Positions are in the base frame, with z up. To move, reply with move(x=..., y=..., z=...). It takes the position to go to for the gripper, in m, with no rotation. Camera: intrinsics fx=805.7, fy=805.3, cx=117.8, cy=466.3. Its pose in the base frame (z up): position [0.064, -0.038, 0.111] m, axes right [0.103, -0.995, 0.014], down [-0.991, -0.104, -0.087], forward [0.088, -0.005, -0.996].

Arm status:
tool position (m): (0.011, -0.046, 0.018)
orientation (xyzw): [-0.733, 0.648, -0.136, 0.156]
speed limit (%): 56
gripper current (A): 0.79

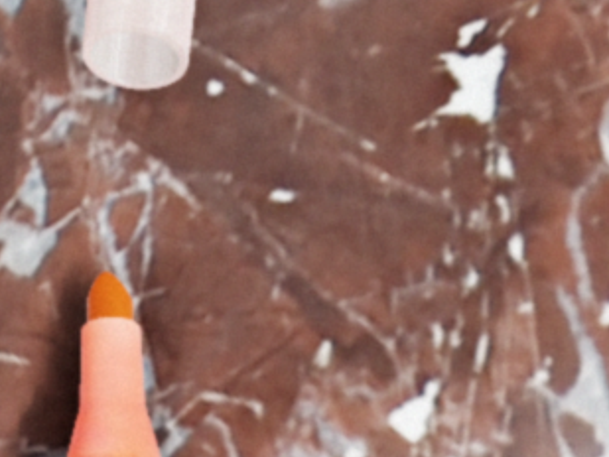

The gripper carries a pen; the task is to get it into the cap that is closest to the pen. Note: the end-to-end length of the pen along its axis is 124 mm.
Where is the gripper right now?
(0.011, -0.046, 0.018)
